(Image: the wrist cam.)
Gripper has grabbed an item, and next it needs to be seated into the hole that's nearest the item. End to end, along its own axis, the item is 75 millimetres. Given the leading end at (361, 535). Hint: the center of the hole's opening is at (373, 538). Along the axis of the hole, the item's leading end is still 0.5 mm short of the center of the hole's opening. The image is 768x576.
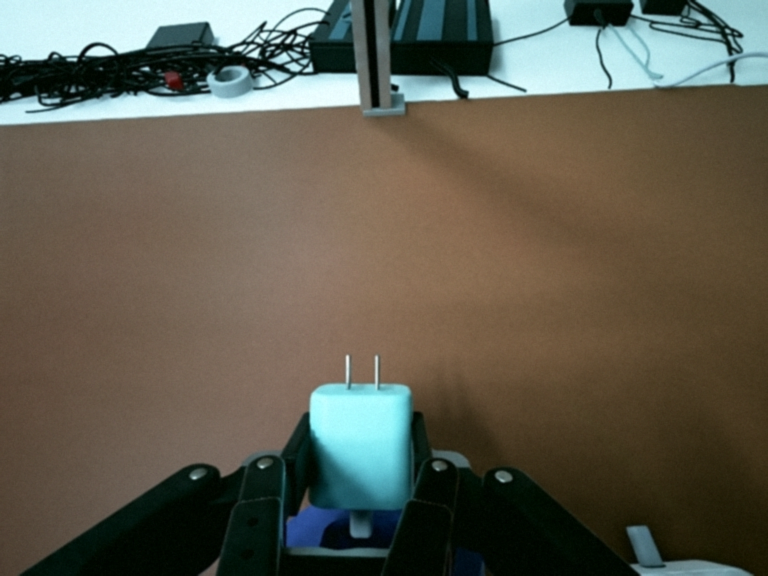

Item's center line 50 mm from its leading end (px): (362, 412)
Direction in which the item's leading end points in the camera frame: [-0.01, 0.99, -0.11]
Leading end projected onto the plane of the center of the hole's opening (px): (361, 537)
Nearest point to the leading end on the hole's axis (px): (373, 537)
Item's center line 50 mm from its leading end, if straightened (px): (354, 413)
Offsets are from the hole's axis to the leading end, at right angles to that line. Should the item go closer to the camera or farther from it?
Closer
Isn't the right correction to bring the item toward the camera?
Yes
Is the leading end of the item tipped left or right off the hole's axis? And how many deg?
Left, 4.3°
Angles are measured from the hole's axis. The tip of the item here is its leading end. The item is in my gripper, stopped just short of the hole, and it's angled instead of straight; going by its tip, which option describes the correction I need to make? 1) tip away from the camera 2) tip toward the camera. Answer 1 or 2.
1
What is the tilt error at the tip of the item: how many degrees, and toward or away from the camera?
2.6° toward the camera
